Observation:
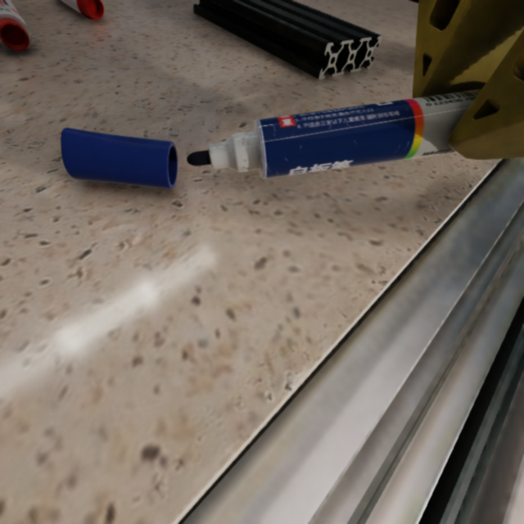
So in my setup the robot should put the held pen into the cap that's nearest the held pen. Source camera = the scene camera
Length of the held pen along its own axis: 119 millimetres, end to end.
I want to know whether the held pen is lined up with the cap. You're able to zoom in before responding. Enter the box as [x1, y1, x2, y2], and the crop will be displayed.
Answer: [150, 70, 310, 230]
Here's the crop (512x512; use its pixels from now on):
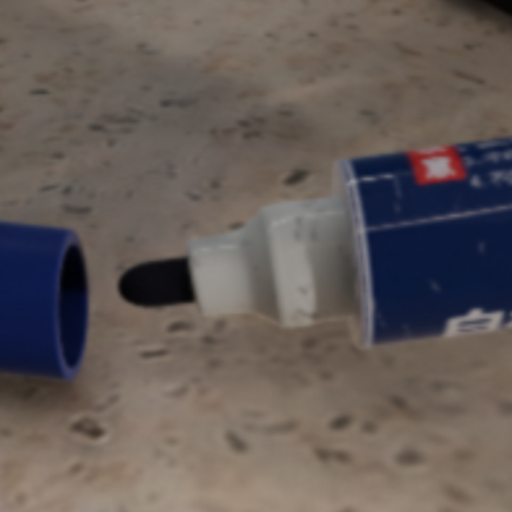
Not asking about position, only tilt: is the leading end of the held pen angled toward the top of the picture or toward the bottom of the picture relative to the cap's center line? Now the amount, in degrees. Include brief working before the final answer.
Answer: Leading end at (118, 289)
30 mm back along its center line: (404, 250)
If it were straight, that would be at (407, 320)
The difference has a component of 70.3 px toward the top of the picture
At about 10.08 px/mm, that's 70.3 / 10.08 = 7.0 mm
Its tail end leans asin(7.0 / 30) = 13° that way, so its leading end points toward the bottom of the picture
Final answer: down, 13°
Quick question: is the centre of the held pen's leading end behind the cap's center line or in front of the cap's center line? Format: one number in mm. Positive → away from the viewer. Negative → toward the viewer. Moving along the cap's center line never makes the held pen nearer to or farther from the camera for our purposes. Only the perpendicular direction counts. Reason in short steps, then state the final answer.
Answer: Leading end at (118, 289), cap at (73, 307)
Gap along the axis ≈ 5.3 mm
Pushed straight in, it lands at (65, 283)
Its miss has a component of 8.5 px toward the viewer
Scale that way ≈ 2.29 px/mm
Offset = 8.5 / 2.29 = 3.7 mm
Final answer: -3.7
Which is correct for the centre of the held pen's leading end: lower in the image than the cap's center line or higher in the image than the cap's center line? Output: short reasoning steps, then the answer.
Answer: Leading end at (118, 289), cap at (73, 307)
Gap along the axis ≈ 5.3 mm
Pushed straight in, it lands at (65, 283)
Its miss has a component of 22.7 px toward the top of the picture
Scale that way ≈ 10.05 px/mm
Offset = 22.7 / 10.05 = 2.3 mm
Final answer: higher
